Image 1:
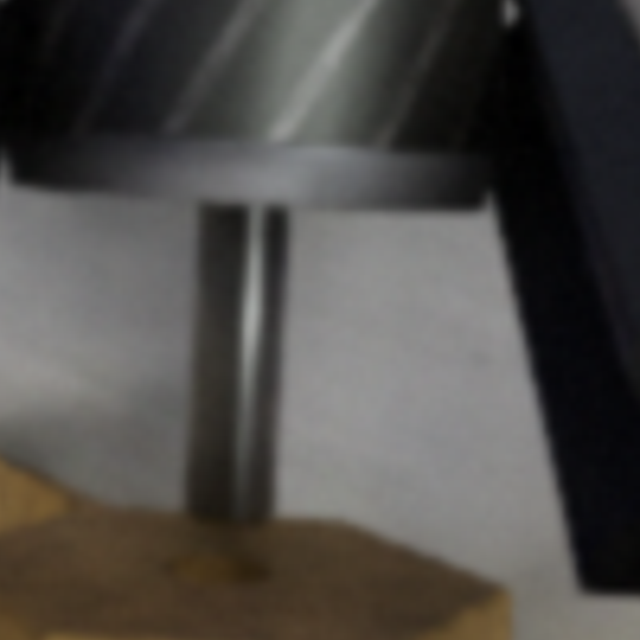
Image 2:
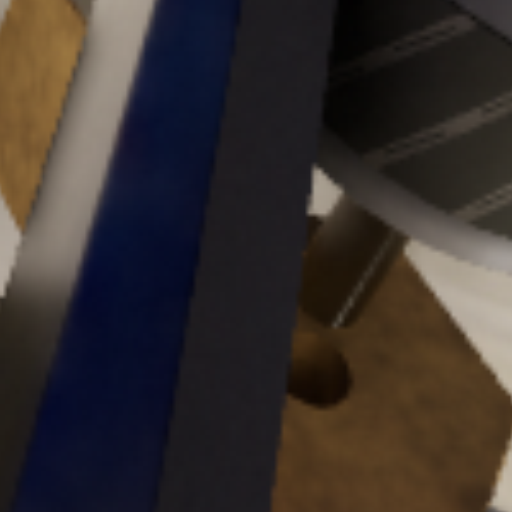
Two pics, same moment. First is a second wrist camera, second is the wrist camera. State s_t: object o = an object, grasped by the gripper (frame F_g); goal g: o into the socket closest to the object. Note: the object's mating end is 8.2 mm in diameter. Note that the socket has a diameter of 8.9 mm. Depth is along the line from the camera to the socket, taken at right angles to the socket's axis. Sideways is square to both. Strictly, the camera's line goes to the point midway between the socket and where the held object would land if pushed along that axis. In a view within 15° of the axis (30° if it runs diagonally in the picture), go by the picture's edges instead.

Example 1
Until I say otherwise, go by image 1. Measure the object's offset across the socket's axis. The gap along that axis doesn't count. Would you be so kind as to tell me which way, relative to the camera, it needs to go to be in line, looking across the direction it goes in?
Toward the camera
